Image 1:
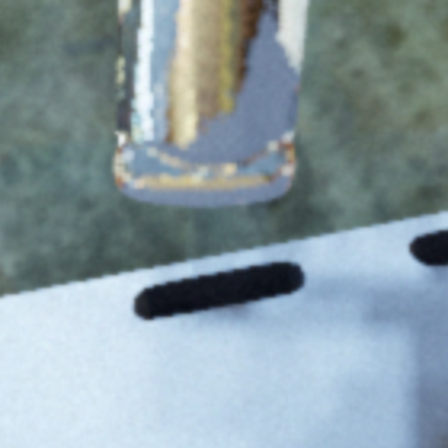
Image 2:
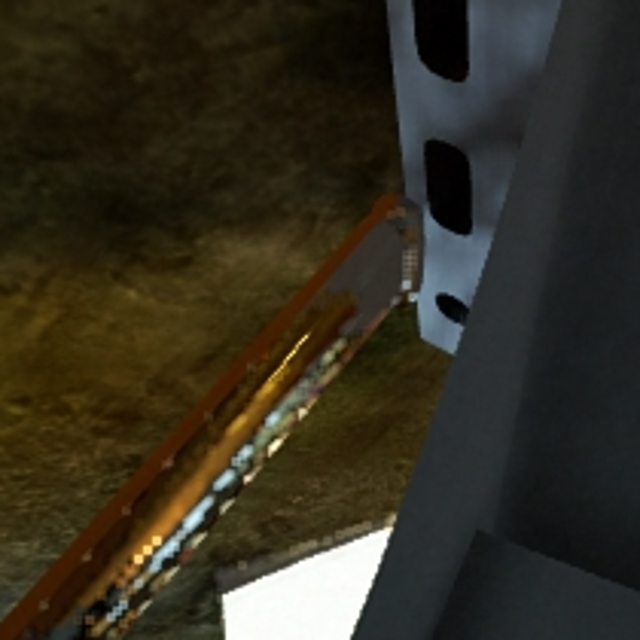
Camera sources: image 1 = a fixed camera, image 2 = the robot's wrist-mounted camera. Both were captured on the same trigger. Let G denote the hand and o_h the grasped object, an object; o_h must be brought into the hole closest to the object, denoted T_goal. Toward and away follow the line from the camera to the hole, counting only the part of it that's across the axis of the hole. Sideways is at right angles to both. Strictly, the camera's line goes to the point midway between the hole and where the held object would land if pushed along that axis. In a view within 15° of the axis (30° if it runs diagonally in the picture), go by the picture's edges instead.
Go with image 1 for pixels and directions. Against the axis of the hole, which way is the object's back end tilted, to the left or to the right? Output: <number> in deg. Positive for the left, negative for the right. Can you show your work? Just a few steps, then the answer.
Leading end at [203, 197]
10 mm back along its center line: [208, 114]
If it were straight, that would be at [189, 111]
The difference has a component of 18.7 px to the right
At about 9.06 px/mm, that's 18.7 / 9.06 = 2.1 mm
Its back end leans asin(2.1 / 10) = 12° that way, so its leading end points to the left
=> -12
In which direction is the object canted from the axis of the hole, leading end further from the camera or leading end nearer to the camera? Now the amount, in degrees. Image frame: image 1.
Further, 7°
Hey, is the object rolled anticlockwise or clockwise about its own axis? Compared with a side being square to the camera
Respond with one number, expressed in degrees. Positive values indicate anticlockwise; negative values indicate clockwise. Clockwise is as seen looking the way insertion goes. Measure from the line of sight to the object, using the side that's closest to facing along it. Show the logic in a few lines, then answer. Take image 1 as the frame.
Across its leading end, its midline runs from [126, 198] to [280, 196]
Square to the camera, that would run from [126, 192] to [281, 201]
So it's rolled about 8° anticlockwise
=> 8
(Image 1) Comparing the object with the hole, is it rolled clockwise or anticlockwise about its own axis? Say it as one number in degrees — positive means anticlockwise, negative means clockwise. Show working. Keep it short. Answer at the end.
Across its leading end, its midline runs from [126, 198] to [280, 196]
Matched to the hole, that would run from [125, 197] to [280, 197]
So it's rolled about 2° anticlockwise
=> 2
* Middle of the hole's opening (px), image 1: [218, 289]
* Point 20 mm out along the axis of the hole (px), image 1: [191, 133]
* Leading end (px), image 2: [407, 238]
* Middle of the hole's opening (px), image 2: [448, 189]
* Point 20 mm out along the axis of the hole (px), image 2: [379, 269]
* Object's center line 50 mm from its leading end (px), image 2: [213, 466]
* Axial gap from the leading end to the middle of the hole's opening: 12.5 mm
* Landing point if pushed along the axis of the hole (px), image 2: [449, 189]
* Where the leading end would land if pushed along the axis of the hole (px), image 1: [219, 290]
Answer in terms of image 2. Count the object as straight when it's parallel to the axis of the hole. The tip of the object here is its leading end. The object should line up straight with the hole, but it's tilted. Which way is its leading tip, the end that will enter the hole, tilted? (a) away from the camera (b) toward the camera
a
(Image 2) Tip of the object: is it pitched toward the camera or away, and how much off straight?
Away, 14°
